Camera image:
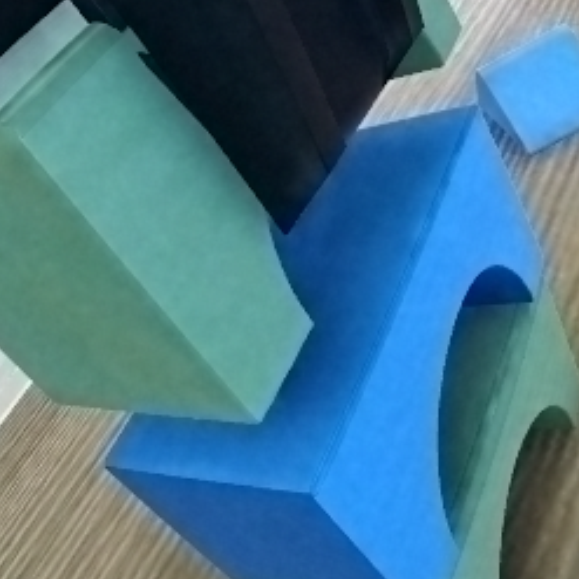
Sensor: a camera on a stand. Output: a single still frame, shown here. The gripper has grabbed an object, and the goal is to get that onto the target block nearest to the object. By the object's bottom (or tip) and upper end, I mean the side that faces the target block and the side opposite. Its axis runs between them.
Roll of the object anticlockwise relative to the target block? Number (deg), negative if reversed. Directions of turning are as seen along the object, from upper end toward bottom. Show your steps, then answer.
Across its bottom, its midline runs from (142, 416) to (370, 54)
Matched to the target block, that would run from (149, 417) to (364, 56)
So it's rolled about 2° clockwise
Answer: -2
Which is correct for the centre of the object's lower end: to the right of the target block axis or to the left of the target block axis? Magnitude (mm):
1.8 mm right
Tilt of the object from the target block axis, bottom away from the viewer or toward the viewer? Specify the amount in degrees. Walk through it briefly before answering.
If it were straight, the object would be seen about 64° from end-on
It's seen about 64° from end-on
Its upper end leans 64 - 64 = 0°
Answer: 0°
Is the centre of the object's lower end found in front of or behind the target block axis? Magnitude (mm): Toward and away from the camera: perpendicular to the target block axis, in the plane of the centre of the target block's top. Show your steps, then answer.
Bottom at (280, 196), target block at (306, 264)
Gap along the axis ≈ 8.6 mm
Pushed straight on, it lands at (316, 251)
Its miss has a component of 5.1 px away from the viewer
Scale that way ≈ 4.39 px/mm
Offset = 5.1 / 4.39 = 1.2 mm
Answer: 1.2 mm behind
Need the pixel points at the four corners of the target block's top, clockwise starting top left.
(300, 139), (479, 96), (313, 496), (95, 466)
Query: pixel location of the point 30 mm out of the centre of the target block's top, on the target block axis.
(158, 51)
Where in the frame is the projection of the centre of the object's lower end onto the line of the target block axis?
(269, 209)
